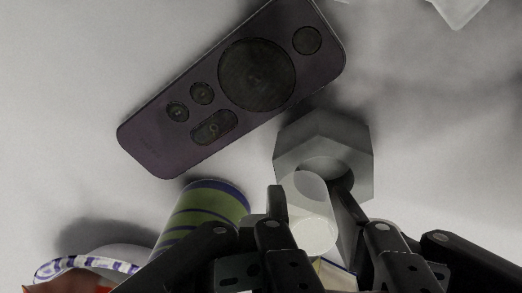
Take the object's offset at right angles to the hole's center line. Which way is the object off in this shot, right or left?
It's off to the left.
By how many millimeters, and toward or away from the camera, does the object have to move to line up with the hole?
5 mm toward the camera.
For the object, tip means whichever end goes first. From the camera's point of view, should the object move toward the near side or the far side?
Toward the near side.
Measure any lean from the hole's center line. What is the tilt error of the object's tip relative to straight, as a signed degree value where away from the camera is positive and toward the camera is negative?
+13.6°
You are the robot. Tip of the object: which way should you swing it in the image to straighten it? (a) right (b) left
a
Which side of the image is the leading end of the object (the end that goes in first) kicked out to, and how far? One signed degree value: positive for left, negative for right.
10.9°
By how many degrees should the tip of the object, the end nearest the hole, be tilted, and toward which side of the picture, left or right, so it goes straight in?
10.9° to the right
